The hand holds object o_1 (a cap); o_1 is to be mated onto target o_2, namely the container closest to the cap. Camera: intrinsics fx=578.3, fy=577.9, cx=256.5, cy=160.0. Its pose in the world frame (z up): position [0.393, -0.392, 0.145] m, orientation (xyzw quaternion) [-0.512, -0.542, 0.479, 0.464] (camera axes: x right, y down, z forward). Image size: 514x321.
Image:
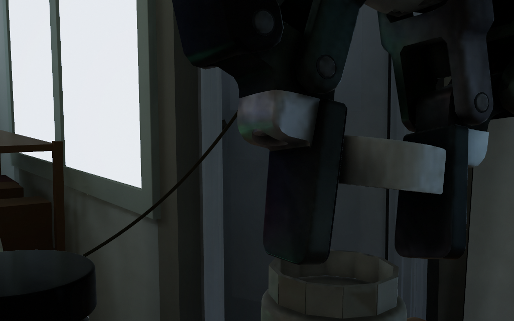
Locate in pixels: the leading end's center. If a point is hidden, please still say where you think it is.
(363, 185)

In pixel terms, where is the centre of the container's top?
(333, 265)

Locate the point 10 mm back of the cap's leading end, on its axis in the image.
(366, 149)

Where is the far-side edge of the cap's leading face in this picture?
(360, 185)

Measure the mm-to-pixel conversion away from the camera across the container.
1.0

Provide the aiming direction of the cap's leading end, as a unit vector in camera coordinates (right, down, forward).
[-0.11, 0.99, -0.03]

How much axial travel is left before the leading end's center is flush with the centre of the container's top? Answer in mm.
22.7 mm

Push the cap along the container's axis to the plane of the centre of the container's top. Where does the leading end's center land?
(360, 266)

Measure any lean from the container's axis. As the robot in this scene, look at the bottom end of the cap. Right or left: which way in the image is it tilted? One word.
left

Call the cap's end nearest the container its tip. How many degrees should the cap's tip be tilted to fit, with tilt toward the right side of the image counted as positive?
4°

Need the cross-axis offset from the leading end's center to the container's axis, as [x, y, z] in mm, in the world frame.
[0.5, -7.5, 0.0]

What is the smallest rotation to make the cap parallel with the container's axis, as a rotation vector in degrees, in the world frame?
[5, 8, 0]

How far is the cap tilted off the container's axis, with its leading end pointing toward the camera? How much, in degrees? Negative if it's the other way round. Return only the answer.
9

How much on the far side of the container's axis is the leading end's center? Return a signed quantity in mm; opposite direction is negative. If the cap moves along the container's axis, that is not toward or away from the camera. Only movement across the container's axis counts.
1.4
